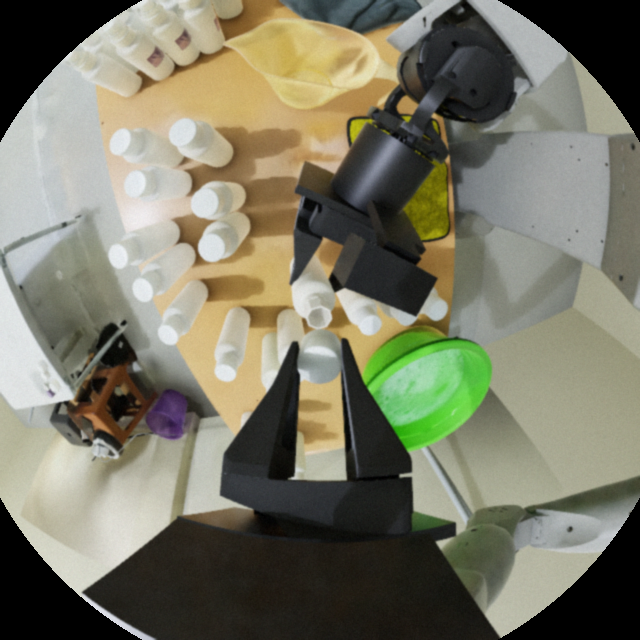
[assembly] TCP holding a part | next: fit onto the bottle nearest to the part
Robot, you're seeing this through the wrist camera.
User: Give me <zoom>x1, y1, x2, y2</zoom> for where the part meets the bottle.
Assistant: <zoom>280, 300, 390, 410</zoom>
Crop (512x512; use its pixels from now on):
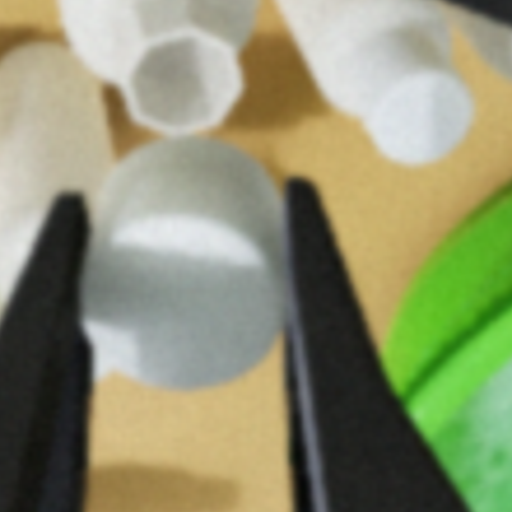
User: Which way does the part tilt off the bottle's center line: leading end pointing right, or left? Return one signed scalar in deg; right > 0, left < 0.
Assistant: 8
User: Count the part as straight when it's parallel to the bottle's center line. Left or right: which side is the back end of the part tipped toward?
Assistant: Left
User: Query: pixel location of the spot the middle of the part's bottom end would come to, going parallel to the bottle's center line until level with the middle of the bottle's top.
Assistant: (158, 92)
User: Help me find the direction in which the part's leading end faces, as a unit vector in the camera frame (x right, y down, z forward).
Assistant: [0.04, -0.37, 0.93]
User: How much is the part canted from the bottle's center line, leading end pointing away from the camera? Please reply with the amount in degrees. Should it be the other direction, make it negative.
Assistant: 10
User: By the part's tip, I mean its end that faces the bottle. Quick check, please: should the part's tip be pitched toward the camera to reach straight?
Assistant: Yes
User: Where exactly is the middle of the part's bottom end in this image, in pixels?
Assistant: (189, 219)
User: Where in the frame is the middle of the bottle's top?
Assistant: (182, 83)
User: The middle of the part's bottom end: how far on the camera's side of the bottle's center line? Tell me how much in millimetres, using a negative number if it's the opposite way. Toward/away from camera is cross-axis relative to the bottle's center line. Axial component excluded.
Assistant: -0.5
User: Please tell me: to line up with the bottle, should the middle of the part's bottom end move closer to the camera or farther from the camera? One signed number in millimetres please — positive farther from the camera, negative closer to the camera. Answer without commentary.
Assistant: -0.5
